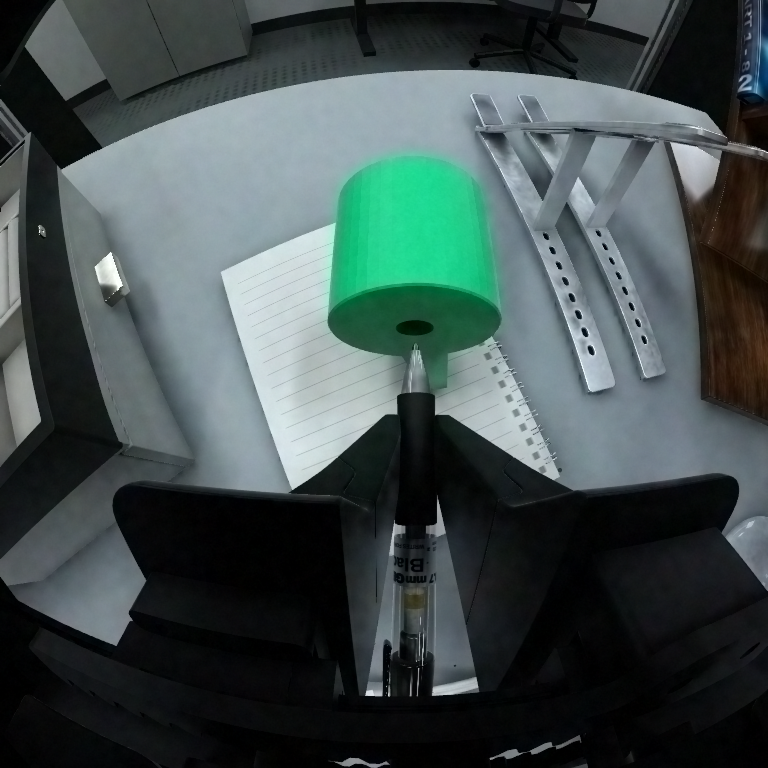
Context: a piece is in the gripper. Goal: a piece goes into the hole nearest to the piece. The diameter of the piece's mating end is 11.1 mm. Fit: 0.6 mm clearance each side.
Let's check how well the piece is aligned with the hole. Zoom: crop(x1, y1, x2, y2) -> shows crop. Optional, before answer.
crop(310, 280, 510, 480)
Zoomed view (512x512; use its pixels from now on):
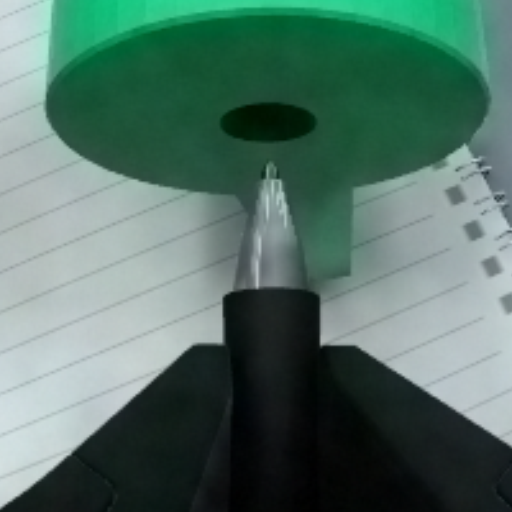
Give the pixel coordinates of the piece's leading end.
[270, 159]
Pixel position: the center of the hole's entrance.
[268, 123]
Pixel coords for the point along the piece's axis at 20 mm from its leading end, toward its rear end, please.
[271, 326]
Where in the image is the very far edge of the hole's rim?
[268, 142]
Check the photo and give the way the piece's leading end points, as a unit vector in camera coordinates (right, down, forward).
[0.01, -0.97, 0.25]
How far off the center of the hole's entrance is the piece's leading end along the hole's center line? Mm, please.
6.7 mm
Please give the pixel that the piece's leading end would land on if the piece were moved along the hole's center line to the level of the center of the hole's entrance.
[269, 108]
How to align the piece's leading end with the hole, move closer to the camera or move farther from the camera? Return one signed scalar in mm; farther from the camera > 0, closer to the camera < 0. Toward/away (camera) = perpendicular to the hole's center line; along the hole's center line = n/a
4.6
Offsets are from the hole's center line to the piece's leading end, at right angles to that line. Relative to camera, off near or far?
Near
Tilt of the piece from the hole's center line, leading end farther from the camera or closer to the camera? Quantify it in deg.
0.9° closer
